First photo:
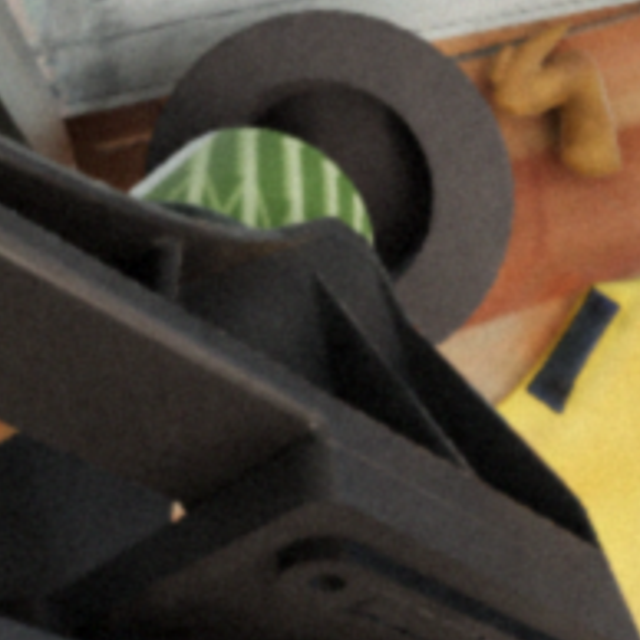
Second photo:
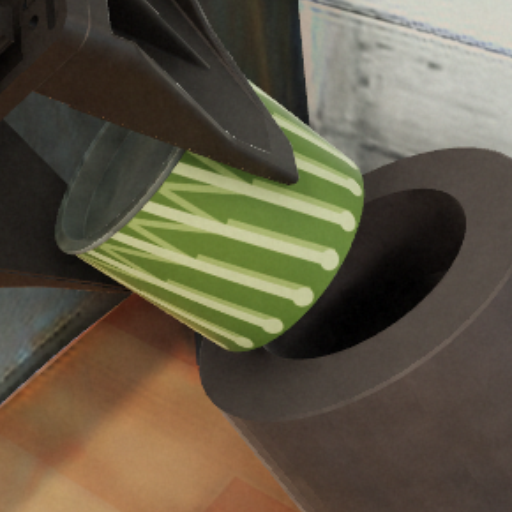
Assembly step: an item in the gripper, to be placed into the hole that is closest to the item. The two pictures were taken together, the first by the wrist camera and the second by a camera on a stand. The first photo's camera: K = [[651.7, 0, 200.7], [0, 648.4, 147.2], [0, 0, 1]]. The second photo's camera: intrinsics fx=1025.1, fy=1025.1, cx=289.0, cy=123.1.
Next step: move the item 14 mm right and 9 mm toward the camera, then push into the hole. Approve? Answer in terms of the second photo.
No. Tilt the item's back end 17 deg right and 4 deg away from the camera, pivoting on its leading end. Then make that move, and push it straight in.
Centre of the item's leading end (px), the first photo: (255, 236)
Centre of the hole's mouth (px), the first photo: (309, 194)
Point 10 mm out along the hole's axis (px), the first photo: (302, 197)
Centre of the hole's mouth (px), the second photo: (357, 268)
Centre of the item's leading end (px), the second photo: (283, 250)
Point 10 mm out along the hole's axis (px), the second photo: (339, 242)
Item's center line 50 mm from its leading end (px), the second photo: (149, 156)
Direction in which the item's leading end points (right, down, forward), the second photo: [0.72, 0.56, 0.40]
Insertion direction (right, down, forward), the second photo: [0.53, 0.78, 0.34]
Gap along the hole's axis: 14 mm
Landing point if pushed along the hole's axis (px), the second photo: (309, 284)
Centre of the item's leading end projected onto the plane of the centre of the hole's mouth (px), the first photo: (268, 230)
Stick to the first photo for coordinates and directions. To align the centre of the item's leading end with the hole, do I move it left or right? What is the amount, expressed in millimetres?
Right, 13 mm
